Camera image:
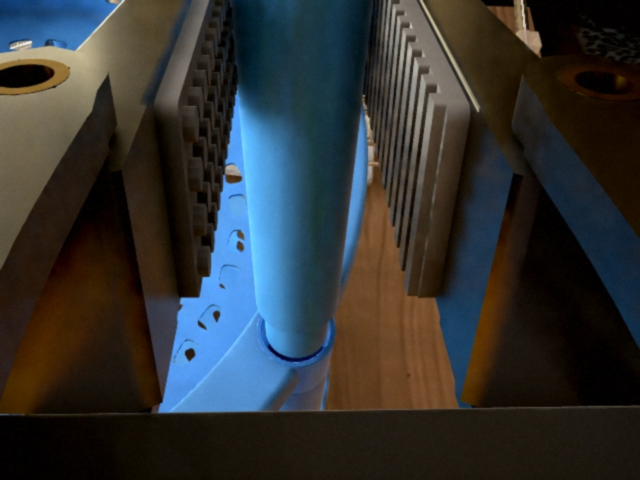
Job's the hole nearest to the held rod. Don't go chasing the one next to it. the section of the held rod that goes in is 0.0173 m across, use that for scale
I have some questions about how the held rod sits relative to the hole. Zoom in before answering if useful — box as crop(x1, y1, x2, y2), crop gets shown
crop(200, 210, 410, 420)
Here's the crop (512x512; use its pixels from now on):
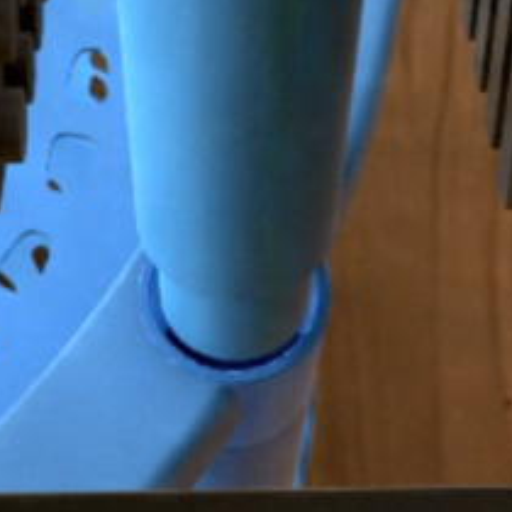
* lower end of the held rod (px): [235, 294]
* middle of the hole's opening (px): [234, 289]
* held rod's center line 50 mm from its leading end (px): [239, 33]
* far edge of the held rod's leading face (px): [238, 229]
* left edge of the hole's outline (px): [150, 287]
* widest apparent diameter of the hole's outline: 166 px
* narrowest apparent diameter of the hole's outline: 156 px
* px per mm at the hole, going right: 8.5
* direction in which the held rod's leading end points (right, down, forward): [-0.04, 0.58, 0.81]
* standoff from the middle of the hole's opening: 0.003 m
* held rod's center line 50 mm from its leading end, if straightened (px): [242, 94]
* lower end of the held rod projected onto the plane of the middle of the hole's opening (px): [235, 304]
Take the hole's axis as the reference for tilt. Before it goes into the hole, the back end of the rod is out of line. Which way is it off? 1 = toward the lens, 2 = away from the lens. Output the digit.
2
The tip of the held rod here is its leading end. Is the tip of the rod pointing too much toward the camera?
Yes
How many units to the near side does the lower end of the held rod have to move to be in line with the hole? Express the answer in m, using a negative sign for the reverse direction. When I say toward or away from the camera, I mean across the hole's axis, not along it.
-0.002
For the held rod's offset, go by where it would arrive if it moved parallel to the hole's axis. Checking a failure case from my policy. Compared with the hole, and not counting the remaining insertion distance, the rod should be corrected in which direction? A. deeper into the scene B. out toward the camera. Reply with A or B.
A
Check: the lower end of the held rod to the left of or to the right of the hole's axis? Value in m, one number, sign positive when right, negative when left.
0.000
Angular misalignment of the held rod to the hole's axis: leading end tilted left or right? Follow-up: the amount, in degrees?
right, 1°
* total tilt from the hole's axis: 7°
